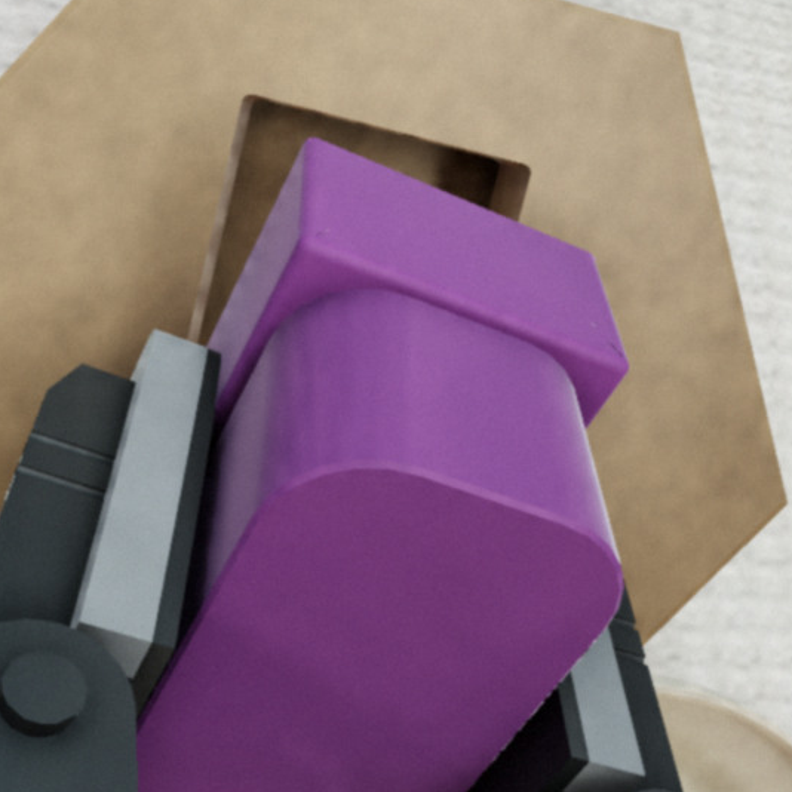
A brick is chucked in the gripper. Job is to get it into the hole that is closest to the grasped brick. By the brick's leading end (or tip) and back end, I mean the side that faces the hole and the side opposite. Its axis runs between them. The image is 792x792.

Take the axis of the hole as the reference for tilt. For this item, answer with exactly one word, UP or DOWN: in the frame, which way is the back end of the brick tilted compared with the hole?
DOWN

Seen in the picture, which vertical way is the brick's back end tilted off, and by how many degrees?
Down, 25°

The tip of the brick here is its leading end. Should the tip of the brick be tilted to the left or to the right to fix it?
The tip should be tilted to the left.

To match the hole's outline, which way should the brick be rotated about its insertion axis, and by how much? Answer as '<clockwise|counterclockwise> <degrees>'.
counterclockwise 10

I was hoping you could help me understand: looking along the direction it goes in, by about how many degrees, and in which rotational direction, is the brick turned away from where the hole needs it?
10° clockwise

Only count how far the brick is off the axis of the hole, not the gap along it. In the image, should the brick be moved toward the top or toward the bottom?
Bottom
